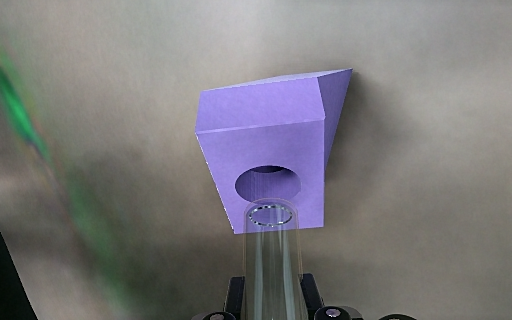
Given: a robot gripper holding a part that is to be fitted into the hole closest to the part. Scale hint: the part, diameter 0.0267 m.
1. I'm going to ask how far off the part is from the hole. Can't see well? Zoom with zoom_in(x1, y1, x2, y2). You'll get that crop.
zoom_in(160, 100, 380, 320)
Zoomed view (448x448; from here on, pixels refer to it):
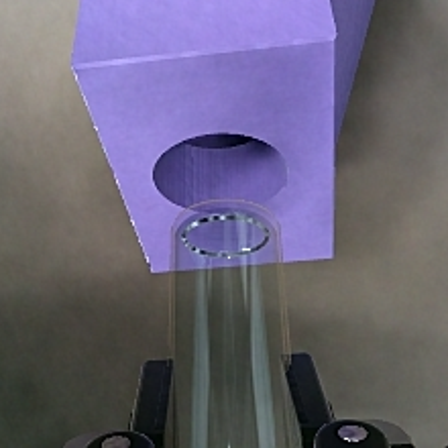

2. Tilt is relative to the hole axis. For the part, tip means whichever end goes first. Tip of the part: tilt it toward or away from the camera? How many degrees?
Away, 5°

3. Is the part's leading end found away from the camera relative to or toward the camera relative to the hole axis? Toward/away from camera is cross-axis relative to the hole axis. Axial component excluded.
Away

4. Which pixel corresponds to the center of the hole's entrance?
x=220, y=176

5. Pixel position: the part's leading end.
x=225, y=222

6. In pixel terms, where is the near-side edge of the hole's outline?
x=218, y=133

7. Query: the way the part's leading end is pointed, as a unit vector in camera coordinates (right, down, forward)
[0.00, -0.81, 0.58]

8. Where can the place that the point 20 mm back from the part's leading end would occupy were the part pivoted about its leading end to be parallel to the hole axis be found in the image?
x=228, y=297

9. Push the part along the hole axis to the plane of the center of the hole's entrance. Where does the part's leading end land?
x=225, y=218
